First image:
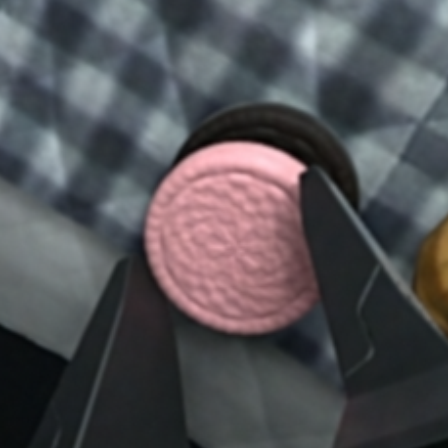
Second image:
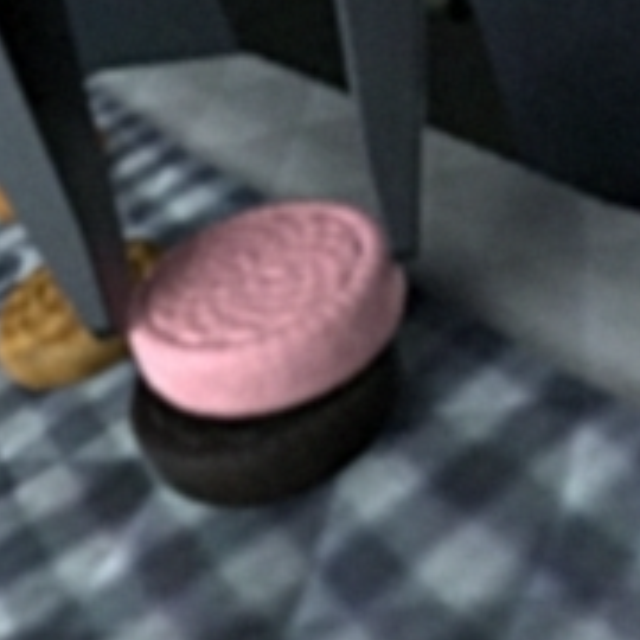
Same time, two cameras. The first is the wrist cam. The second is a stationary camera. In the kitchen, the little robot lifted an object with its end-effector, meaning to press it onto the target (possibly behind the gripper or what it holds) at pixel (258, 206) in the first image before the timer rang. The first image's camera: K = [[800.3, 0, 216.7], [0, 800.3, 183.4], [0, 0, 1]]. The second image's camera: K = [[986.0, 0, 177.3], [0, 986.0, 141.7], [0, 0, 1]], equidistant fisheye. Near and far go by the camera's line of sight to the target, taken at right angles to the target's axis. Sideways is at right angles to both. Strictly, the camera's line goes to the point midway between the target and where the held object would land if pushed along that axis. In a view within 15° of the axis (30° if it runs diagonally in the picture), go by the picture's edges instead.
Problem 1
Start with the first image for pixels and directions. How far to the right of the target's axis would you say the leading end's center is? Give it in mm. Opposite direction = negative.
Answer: -0.2
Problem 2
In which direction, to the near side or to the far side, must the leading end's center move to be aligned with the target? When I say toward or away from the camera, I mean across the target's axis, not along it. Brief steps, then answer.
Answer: The first image: leading end at (245, 231), target at (258, 206)
The second image: leading end at (274, 326), target at (250, 358)
Let g be the gap along the axis, d the offset away from the first image's camera, and s the offset to the right in the first image
s ≈ -0.2 mm
In the first image it looks 5.8 mm out along the axis: 0.33 g + 0.94 d = 5.8
In the second image it looks 2.7 mm out along the axis: 0.82 g + 0.19 d + 0.53 s = 2.7
Solving: g = 2.2 mm, d = 5.4 mm
=> Near side
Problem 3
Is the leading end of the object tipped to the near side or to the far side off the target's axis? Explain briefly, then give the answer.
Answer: Leading end at (245, 231)
10 mm back along its center line: (235, 249)
If it were straight, that would be at (237, 247)
The difference has a component of 3.1 px to the far side
At about 4.65 px/mm, that's 3.1 / 4.65 = 0.7 mm
Its back end leans asin(0.7 / 10) = 4° that way, so its leading end points to the near side
=> Near side
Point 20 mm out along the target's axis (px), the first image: (243, 238)
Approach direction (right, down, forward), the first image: [0.20, -0.27, 0.94]
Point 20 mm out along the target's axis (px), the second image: (196, 249)
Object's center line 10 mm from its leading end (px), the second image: (253, 270)
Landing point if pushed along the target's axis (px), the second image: (279, 337)
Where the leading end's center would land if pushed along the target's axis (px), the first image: (247, 227)
